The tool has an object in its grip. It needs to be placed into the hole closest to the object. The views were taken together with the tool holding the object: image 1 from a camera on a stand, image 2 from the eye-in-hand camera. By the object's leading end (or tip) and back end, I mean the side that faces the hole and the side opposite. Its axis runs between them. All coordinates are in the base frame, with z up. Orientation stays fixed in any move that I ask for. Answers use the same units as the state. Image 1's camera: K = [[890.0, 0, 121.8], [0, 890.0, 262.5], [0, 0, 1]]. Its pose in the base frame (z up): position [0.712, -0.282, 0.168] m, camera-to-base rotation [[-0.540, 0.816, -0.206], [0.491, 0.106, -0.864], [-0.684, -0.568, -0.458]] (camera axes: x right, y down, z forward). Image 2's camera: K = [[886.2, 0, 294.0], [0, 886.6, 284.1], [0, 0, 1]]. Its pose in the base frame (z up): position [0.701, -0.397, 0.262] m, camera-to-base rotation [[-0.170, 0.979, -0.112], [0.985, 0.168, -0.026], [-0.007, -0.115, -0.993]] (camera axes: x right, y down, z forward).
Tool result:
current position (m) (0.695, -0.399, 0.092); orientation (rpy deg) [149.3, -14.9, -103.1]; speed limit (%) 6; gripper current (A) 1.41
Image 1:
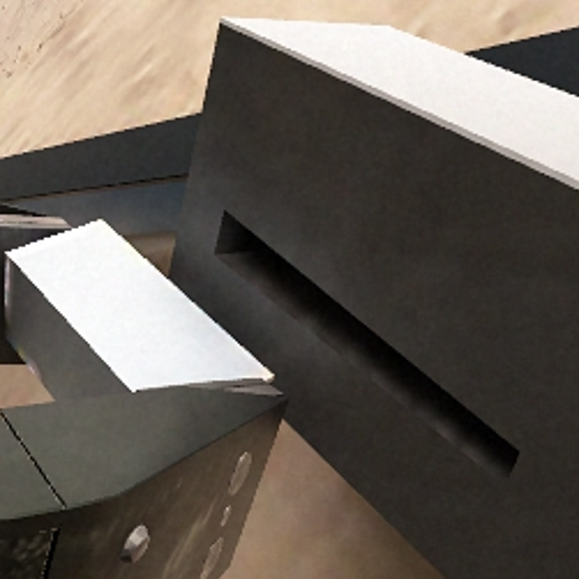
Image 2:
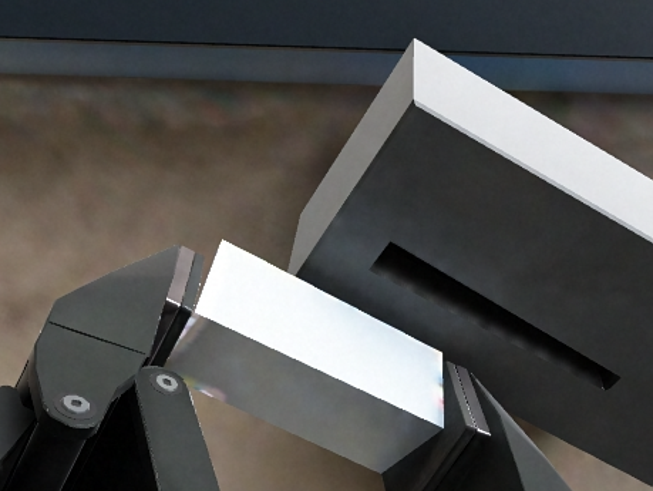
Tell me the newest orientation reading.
[149.3, -14.9, -103.1]
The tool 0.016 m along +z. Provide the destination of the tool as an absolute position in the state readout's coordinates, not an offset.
(0.695, -0.399, 0.108)
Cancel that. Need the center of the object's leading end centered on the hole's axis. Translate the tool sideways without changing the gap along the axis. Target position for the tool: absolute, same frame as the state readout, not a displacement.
(0.695, -0.367, 0.092)
